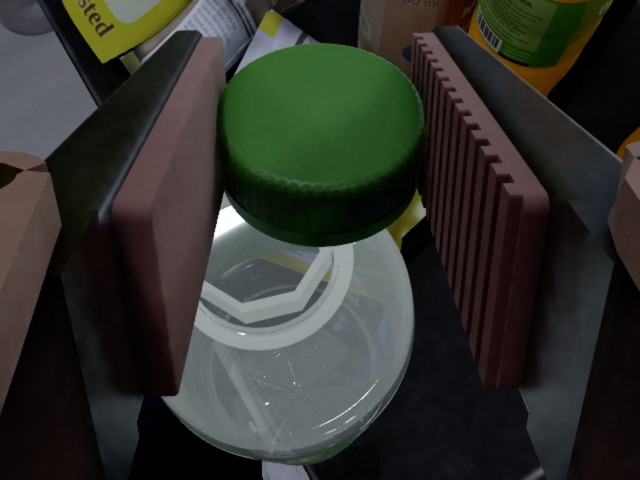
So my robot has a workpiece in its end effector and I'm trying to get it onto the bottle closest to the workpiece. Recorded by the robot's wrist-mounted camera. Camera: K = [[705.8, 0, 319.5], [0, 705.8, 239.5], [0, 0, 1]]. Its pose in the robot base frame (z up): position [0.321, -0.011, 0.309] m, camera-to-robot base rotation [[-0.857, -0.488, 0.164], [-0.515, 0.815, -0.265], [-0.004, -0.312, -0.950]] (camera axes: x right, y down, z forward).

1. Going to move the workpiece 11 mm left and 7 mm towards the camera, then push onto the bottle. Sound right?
Not yet. Tilt the workpiece's top 3° left and 17° towards the camera, pivoting on its lower end. Then make that move, and push it straight on.
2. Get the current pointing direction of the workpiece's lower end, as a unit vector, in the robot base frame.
[-0.15, 0.26, -0.95]
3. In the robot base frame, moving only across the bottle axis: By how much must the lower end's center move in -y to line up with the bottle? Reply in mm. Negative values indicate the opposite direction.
-12
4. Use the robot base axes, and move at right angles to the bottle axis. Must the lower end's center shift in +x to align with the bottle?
Yes
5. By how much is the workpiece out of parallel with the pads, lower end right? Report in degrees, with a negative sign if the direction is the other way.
0
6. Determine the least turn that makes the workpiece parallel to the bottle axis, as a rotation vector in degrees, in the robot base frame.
[-15, -9, 0]
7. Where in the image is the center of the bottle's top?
(254, 237)
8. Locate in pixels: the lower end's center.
(320, 166)
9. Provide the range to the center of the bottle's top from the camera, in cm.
10.9 cm
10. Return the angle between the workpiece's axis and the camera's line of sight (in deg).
42°
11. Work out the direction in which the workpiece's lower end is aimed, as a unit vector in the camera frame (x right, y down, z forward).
[0.00, 0.58, 0.81]
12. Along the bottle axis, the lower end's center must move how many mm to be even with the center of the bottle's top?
8 mm
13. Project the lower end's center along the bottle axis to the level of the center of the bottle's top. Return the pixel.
(320, 186)
